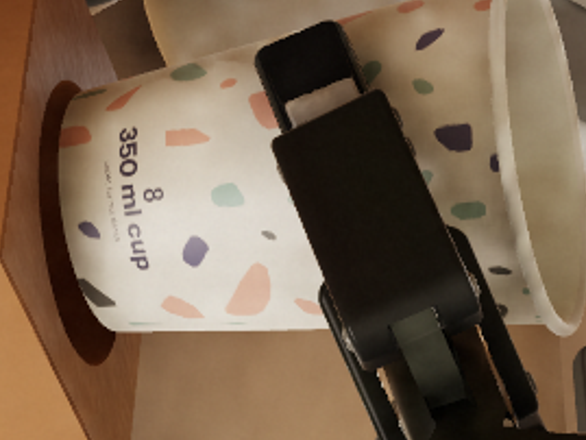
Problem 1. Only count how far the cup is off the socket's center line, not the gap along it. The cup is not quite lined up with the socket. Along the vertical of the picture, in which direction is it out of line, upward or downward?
Upward

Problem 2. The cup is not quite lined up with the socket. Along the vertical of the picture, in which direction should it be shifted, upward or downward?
Downward

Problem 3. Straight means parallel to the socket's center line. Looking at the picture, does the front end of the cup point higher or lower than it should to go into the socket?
lower

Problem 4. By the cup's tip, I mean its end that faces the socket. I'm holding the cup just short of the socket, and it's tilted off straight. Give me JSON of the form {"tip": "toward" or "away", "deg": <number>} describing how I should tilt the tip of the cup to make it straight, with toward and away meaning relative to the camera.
{"tip": "toward", "deg": 4}

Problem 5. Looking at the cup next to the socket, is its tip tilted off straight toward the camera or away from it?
Its tip is tilted off away from the camera.
